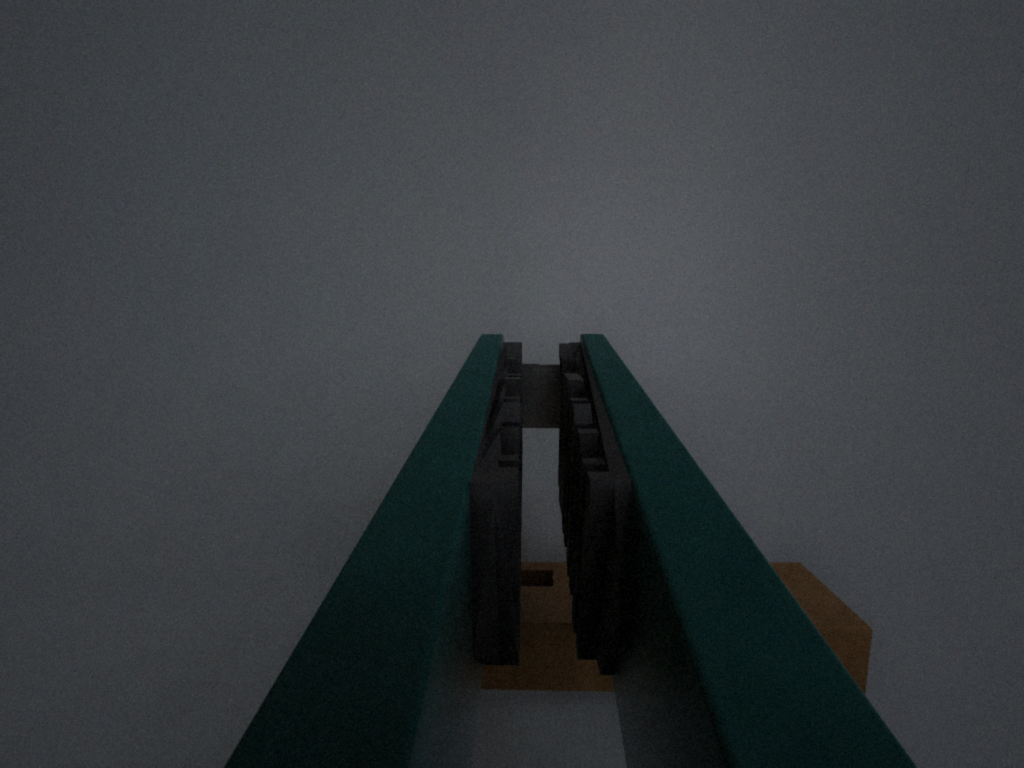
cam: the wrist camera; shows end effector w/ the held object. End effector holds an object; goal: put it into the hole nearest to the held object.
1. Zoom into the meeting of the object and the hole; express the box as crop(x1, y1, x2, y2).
crop(300, 320, 660, 680)
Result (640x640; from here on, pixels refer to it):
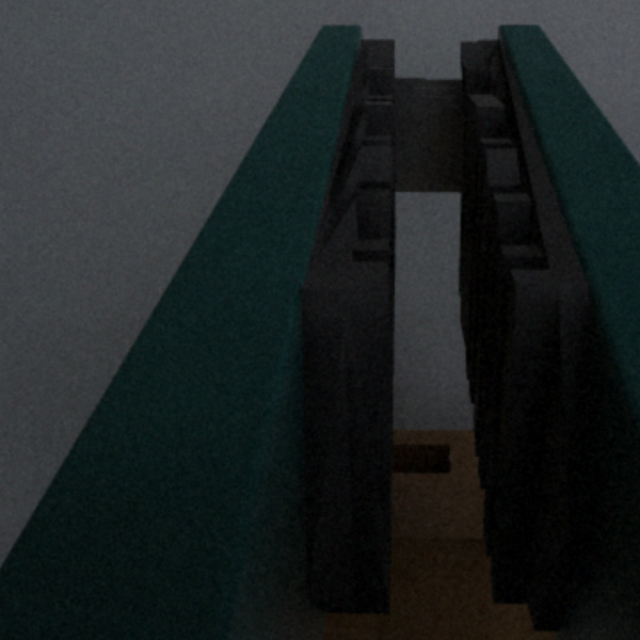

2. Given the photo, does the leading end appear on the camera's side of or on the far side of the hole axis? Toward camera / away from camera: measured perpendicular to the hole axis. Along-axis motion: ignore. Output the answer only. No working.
far side

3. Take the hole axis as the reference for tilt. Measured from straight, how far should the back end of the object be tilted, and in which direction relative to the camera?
16°, away from the camera

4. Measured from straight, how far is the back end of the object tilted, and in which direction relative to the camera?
16°, toward the camera
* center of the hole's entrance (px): (408,458)
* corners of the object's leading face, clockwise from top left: (385,171), (462,171), (464,192), (384,191)
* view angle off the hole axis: 57°
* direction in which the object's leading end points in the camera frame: [0.02, 0.91, 0.42]
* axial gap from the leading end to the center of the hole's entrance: 0.0327 m
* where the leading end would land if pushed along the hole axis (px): (428,447)
